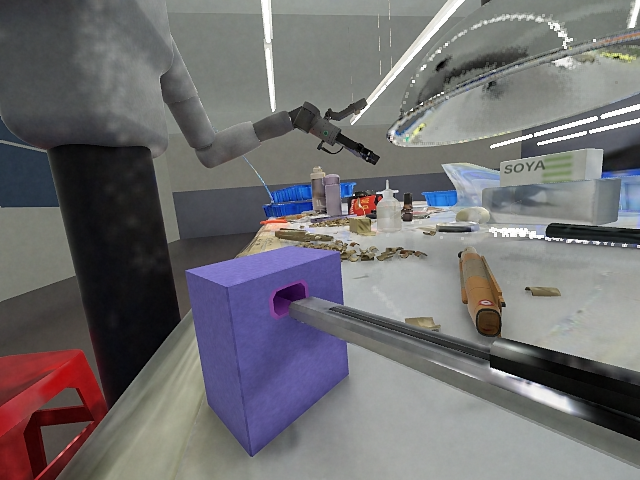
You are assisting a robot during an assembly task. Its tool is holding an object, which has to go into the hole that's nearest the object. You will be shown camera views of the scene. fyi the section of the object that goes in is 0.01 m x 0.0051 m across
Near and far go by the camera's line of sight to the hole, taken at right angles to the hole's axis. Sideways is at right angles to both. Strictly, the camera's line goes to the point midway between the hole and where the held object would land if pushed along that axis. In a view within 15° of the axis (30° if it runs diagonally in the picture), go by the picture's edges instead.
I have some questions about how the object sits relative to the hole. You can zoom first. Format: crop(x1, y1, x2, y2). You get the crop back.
crop(210, 210, 400, 400)
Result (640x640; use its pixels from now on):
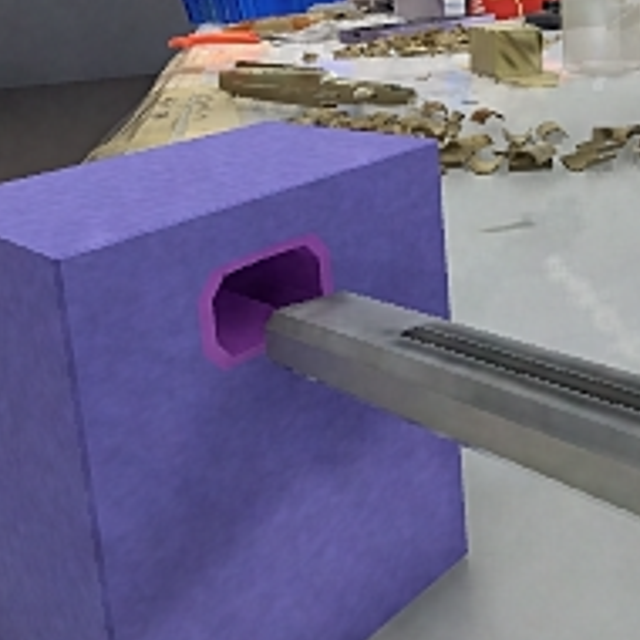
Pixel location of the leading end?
[311, 327]
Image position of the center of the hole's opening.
[270, 297]
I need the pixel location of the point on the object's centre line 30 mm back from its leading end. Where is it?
[589, 425]
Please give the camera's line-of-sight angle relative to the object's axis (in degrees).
39°
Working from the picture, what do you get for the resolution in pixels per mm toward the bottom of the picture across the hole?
10.9
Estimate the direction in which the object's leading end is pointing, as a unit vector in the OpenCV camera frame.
[-0.64, -0.01, 0.77]
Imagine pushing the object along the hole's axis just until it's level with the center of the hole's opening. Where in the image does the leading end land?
[273, 313]
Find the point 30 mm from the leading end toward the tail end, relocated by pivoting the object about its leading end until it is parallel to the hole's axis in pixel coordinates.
[613, 434]
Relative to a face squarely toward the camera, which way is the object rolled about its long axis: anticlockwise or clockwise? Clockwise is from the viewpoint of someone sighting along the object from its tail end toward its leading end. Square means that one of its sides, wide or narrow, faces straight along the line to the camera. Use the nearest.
anticlockwise
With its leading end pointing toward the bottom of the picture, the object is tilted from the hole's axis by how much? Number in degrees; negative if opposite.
0
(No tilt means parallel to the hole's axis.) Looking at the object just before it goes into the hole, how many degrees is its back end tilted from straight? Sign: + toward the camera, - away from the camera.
+6°
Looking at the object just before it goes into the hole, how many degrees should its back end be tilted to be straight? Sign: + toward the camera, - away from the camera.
-6°
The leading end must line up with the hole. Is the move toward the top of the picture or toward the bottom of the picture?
up
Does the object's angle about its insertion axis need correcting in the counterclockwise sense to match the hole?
Yes.
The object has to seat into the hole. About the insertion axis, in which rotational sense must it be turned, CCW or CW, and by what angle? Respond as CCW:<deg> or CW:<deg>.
CCW:5
